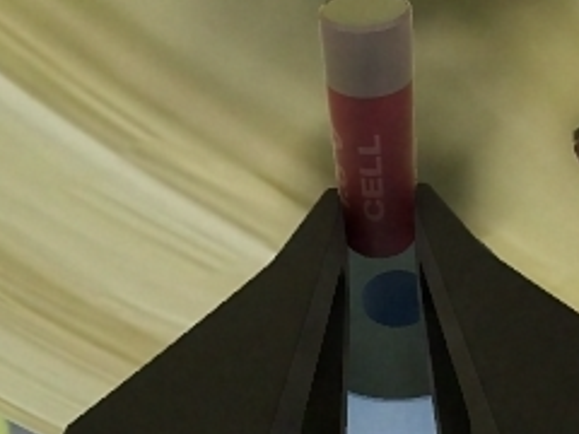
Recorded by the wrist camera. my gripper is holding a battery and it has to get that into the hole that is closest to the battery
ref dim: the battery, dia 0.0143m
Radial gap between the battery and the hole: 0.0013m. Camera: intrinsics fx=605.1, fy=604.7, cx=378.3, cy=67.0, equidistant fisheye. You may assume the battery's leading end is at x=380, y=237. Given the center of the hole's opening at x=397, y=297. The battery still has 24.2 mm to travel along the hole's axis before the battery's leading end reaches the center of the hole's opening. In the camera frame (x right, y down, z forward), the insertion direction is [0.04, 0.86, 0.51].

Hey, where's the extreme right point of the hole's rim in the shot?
x=434, y=295
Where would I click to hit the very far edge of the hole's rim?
x=395, y=270
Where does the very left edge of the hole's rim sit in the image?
x=360, y=299
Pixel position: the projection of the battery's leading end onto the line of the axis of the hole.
x=394, y=226
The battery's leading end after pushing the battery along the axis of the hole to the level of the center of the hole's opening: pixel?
x=385, y=308
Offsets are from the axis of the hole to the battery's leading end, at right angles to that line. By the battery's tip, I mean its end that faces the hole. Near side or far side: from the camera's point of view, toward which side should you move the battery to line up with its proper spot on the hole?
Far side
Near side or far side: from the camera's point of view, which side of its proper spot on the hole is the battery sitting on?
Near side
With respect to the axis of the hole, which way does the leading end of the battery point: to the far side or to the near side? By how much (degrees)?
far side, 0.4°
